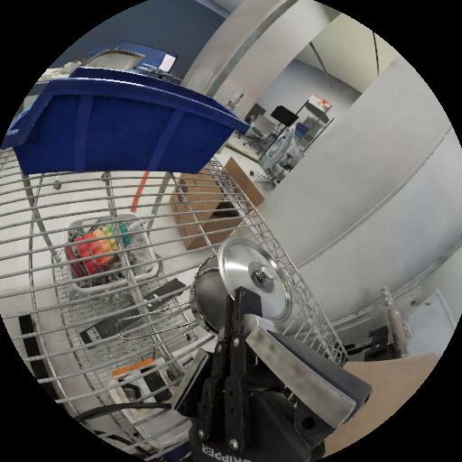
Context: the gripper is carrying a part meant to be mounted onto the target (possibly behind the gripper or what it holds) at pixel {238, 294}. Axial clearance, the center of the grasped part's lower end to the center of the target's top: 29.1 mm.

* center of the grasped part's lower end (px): [258, 278]
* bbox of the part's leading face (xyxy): [221, 242, 286, 320]
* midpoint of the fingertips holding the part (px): [243, 295]
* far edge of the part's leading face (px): [274, 269]
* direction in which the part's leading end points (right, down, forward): [-0.62, 0.63, 0.47]
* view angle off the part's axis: 59°
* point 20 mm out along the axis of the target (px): [250, 287]
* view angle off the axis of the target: 41°
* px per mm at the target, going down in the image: 0.9
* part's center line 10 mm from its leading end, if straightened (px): [265, 274]
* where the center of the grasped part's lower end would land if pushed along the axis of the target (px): [240, 289]

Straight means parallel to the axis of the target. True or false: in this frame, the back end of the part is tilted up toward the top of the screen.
True

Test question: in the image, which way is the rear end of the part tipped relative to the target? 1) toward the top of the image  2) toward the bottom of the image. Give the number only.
1

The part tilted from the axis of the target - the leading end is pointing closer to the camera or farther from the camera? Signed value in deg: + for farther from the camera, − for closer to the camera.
-10

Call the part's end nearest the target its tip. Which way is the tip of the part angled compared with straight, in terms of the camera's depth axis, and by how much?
Toward the camera, 10°

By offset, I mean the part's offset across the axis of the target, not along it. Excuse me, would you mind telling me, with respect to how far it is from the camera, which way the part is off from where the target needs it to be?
Too far from the camera

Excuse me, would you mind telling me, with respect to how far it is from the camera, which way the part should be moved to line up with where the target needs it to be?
Nearer the camera

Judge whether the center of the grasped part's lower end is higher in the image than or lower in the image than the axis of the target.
higher

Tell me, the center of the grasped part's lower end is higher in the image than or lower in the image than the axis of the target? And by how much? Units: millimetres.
higher, 3.1 mm
